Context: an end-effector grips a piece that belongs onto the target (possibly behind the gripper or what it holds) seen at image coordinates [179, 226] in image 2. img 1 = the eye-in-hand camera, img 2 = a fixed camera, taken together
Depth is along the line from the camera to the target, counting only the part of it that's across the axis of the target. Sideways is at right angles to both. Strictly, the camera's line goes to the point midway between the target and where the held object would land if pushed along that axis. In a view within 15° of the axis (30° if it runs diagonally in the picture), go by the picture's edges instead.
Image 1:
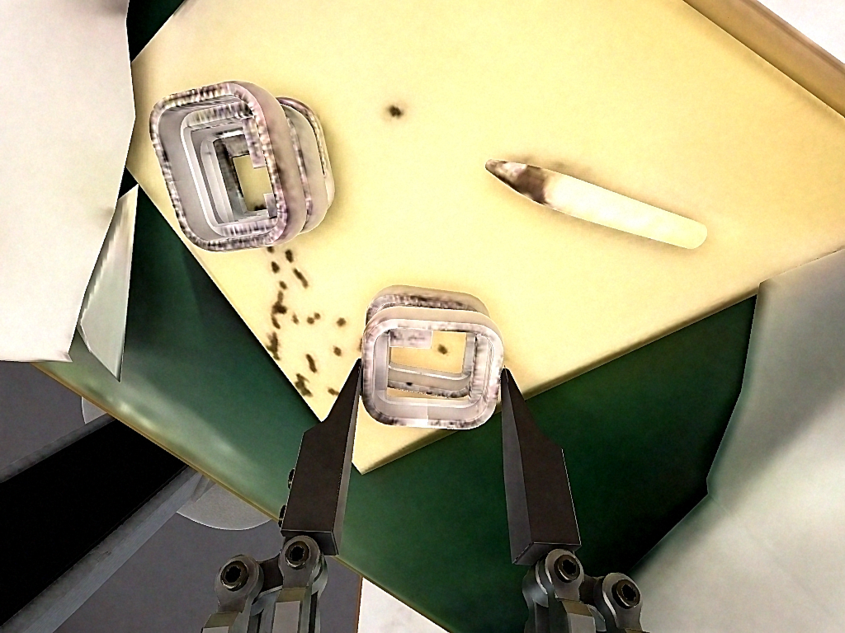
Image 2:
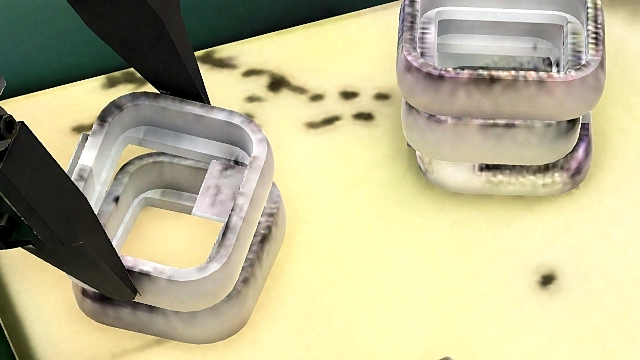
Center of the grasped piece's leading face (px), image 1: [430, 362]
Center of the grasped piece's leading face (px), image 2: [166, 211]
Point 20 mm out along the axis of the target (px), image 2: [175, 163]

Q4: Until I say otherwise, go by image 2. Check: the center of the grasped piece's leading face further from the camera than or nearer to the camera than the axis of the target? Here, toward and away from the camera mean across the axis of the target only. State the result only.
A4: Nearer
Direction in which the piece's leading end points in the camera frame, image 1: [-0.02, -0.31, 0.95]
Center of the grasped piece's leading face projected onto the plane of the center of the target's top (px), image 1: [434, 352]
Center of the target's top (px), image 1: [423, 348]
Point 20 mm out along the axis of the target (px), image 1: [411, 371]

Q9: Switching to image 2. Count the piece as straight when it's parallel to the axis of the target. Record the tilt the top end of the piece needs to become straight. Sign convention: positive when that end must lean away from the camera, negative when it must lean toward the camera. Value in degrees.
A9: 13°

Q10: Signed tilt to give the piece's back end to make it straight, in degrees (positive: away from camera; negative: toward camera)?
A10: +13°
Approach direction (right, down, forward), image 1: [0.20, -0.34, 0.92]
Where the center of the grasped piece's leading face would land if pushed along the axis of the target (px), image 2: [167, 239]
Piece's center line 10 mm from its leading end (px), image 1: [431, 374]

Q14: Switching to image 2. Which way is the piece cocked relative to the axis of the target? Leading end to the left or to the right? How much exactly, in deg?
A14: Right, 2°

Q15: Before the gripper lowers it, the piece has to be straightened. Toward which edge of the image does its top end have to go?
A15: Right

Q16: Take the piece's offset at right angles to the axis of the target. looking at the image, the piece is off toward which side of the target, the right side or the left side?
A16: the left side

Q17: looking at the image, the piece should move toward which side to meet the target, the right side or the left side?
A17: the right side

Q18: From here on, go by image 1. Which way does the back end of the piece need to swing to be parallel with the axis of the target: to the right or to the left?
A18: Left
